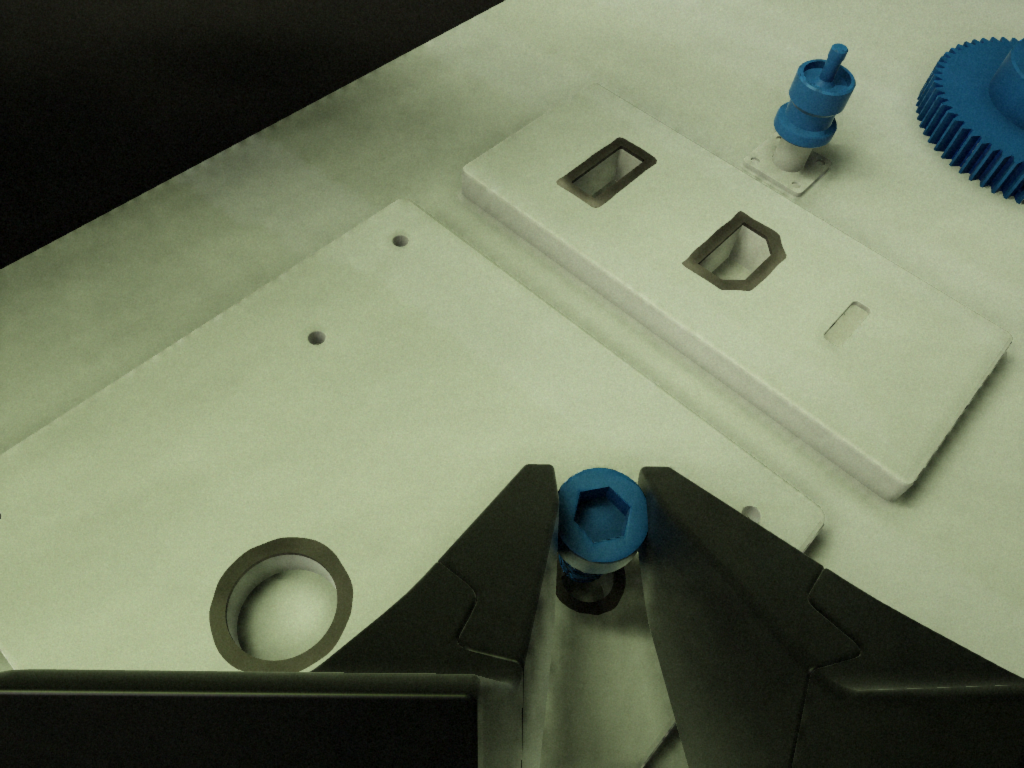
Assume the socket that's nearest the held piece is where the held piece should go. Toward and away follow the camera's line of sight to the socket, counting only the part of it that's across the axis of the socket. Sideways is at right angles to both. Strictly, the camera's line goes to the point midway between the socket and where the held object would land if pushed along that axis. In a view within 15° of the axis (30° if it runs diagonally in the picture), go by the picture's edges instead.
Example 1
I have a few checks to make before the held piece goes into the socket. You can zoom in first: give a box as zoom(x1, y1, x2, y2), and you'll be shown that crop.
zoom(490, 430, 710, 650)
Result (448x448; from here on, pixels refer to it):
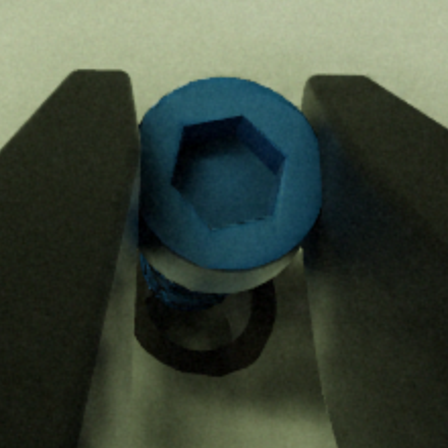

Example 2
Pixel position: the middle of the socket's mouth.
(198, 297)

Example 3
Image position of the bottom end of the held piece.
(189, 259)

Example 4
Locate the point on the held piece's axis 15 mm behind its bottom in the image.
(208, 216)

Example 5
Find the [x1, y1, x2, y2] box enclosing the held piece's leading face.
[139, 208, 240, 311]

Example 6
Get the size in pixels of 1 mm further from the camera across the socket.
11.7

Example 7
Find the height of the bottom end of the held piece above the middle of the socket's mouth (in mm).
2.0

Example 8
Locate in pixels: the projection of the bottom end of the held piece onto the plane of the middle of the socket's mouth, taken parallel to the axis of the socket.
(186, 267)

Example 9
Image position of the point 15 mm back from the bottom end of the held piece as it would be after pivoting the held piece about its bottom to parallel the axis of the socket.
(220, 184)

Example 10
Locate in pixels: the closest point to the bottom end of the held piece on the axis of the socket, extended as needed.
(202, 288)

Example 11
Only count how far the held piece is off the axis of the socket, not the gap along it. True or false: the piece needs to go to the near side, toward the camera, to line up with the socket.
True

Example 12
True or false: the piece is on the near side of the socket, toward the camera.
False

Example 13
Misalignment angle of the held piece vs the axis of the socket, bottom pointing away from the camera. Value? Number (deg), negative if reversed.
10

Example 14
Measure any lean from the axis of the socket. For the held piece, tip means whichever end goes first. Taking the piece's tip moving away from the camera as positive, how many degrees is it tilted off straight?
10°

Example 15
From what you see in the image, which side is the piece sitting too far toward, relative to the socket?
The left
